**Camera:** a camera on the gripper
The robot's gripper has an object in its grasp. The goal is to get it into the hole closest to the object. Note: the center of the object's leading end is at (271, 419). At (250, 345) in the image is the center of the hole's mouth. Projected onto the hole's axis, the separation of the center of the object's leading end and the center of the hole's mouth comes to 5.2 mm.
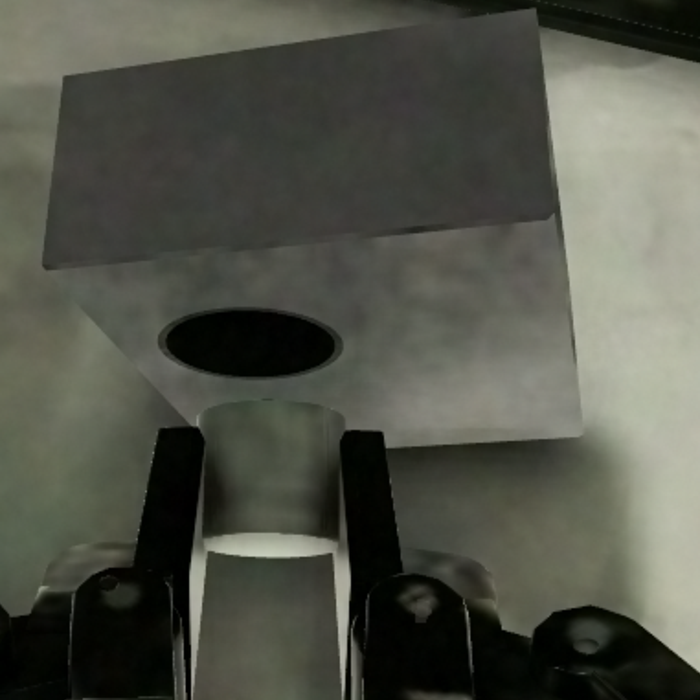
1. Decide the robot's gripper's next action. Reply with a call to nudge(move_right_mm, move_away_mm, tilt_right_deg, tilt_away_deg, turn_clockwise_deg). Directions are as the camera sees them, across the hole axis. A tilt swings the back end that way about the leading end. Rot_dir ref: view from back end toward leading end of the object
nudge(-3.4, -16.3, -1, -4, 0)
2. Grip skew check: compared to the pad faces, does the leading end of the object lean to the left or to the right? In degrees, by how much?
0°
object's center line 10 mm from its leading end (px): (270, 484)
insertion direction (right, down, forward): [0.03, -0.89, 0.45]
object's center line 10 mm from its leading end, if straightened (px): (269, 483)
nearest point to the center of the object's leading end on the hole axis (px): (249, 380)
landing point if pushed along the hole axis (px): (272, 387)
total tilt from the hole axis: 4°
